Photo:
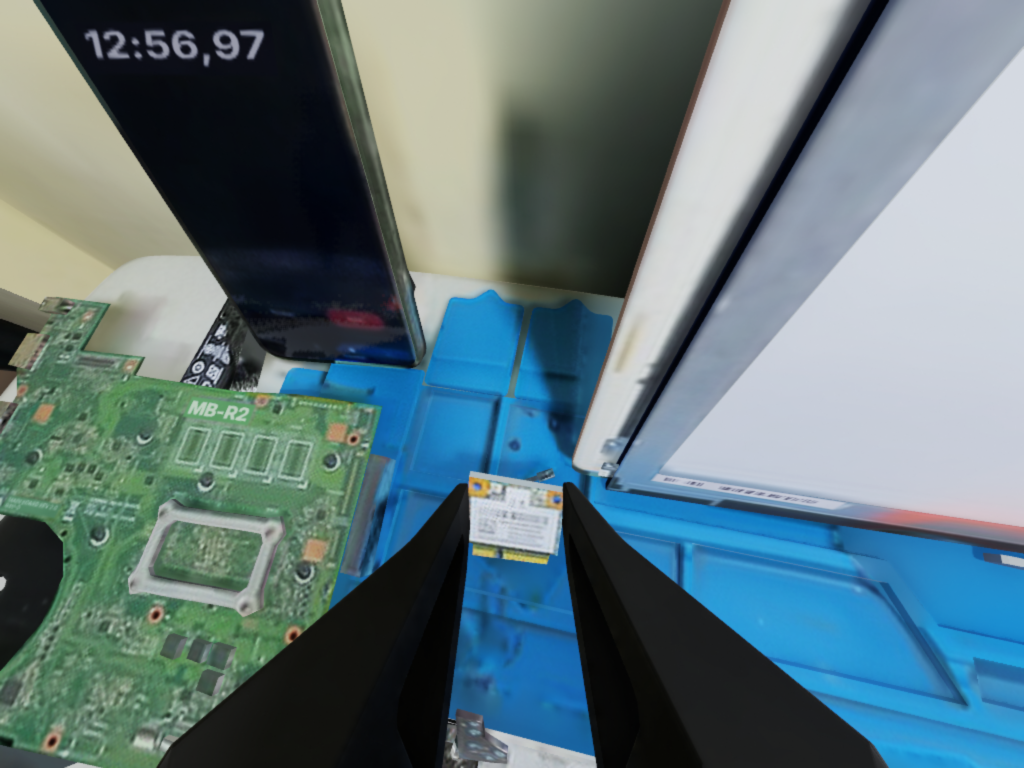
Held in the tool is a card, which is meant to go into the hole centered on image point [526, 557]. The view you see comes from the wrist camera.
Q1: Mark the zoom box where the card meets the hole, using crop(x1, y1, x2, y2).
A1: crop(200, 158, 810, 768)
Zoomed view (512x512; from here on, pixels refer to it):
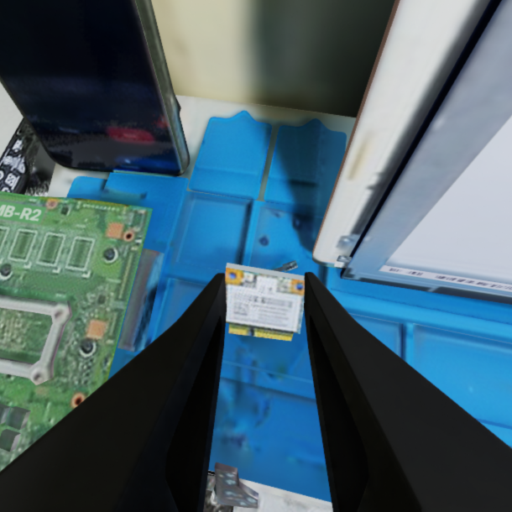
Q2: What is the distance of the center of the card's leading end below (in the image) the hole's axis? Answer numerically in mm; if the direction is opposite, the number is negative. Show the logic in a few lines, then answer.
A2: Leading end at (263, 300), hole at (274, 334)
Gap along the axis ≈ 20.0 mm
Pushed straight in, it lands at (266, 299)
Its miss has a component of 35.5 px up in the image
Scale that way ≈ 2.41 px/mm
Offset = 35.5 / 2.41 = 14.7 mm
=> -14.7
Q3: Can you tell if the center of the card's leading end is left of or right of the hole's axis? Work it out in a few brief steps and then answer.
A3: Leading end at (263, 300), hole at (274, 334)
Gap along the axis ≈ 20.0 mm
Pushed straight in, it lands at (266, 299)
Its miss has a component of 6.9 px left
Scale that way ≈ 2.2 px/mm
Offset = 6.9 / 2.2 = 3.1 mm
=> Left
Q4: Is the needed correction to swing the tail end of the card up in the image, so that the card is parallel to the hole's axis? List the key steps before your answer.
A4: Leading end at (263, 300)
10 mm back along its center line: (263, 318)
If it were straight, that would be at (261, 301)
The difference has a component of 17.3 px down in the image
At about 2.98 px/mm, that's 17.3 / 2.98 = 5.8 mm
Its tail end leans asin(5.8 / 10) = 35° that way, so its leading end points up in the image
=> Yes
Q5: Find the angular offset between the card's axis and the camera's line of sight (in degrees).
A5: 37°
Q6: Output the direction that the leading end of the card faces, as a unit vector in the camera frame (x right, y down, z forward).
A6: [0.01, -0.27, 0.96]
